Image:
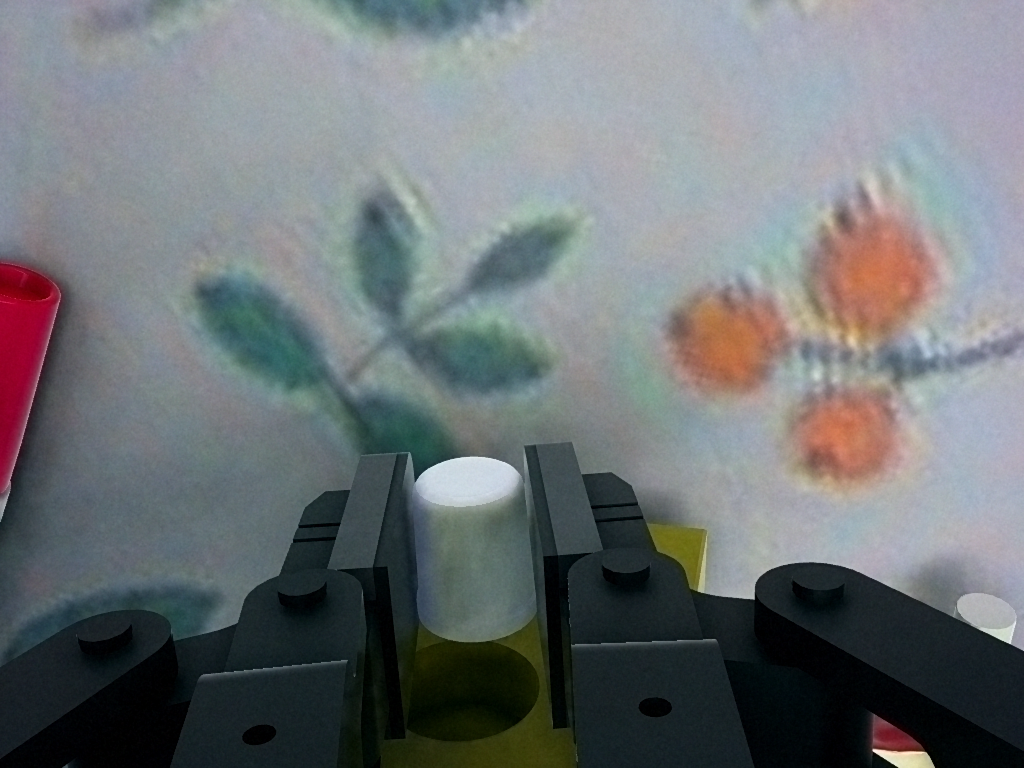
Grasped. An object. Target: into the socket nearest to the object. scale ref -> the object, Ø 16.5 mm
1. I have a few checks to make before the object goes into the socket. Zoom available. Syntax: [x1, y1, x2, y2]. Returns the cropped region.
[300, 398, 670, 768]
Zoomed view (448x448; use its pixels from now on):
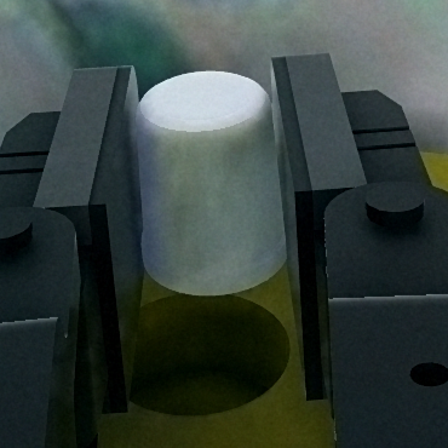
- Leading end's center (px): (215, 252)
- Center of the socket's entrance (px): (196, 350)
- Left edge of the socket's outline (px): (102, 356)
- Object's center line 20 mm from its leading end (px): (202, 95)
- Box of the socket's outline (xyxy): [102, 292, 289, 415]
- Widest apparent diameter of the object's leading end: 146 px
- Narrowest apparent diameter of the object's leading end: 84 px
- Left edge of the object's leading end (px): (142, 259)
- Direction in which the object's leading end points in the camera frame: [0.06, 0.92, 0.39]
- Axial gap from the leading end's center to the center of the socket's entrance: 10.9 mm
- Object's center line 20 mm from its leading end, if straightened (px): (208, 96)
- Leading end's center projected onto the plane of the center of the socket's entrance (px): (219, 330)

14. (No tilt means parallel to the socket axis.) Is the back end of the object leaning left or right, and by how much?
Left, 2°

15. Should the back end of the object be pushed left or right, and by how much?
Right, 2°

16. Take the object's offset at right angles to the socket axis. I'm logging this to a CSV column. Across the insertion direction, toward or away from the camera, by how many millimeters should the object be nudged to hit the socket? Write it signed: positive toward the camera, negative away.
3.2
